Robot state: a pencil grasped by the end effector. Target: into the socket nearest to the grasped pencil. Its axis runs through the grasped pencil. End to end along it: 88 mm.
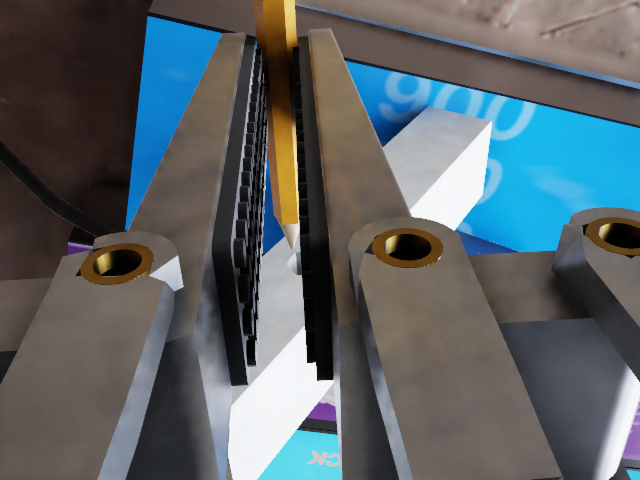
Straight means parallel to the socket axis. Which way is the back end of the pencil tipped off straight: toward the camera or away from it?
The back end is tipped toward the camera.
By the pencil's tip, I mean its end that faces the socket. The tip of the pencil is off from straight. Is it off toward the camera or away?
away
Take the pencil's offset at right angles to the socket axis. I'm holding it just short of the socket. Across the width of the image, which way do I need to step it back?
To the right.
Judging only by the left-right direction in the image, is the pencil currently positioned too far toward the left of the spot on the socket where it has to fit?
Yes
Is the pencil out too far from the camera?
Yes
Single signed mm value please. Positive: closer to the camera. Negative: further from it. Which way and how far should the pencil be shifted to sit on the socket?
4
